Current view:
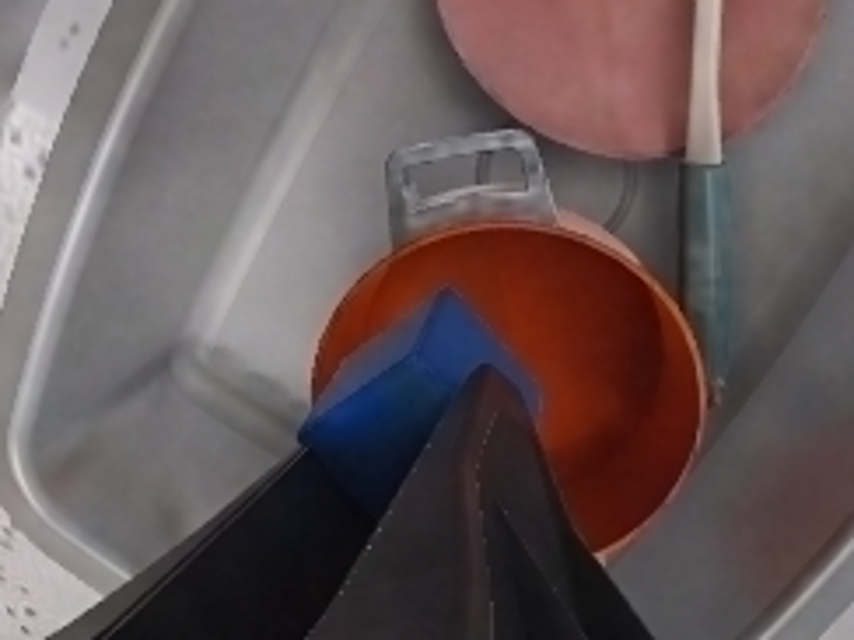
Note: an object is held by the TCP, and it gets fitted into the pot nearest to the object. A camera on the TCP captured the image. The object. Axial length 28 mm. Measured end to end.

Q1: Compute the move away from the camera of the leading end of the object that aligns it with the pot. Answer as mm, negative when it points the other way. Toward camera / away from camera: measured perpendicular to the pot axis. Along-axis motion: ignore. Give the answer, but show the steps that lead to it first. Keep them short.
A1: Leading end at [442, 374], pot at [506, 420]
Gap along the axis ≈ 8.8 mm
Pushed straight in, it lands at [448, 358]
Its miss has a component of 49.3 px closer to the camera
Scale that way ≈ 4.4 px/mm
Offset = 49.3 / 4.4 = 11.2 mm
Answer: 11.2
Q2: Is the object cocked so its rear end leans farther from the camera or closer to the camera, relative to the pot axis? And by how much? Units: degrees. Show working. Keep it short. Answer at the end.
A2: If it were straight, the object would be seen about 24° from end-on
It's seen about 32° from end-on
Its rear end leans 32 - 24 = 8° farther from the camera, so its leading end points closer to the camera
Answer: 8° farther
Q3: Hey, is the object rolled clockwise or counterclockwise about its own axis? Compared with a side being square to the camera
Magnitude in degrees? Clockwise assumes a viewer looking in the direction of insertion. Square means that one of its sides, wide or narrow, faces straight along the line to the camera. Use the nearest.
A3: 31° clockwise
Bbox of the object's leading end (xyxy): [342, 279, 546, 456]
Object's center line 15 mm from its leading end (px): [426, 417]
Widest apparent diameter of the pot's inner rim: 382 px
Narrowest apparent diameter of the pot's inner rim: 341 px
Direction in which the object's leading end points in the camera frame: [0.15, -0.31, 0.94]
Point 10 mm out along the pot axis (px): [503, 442]
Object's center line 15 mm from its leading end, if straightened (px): [431, 408]
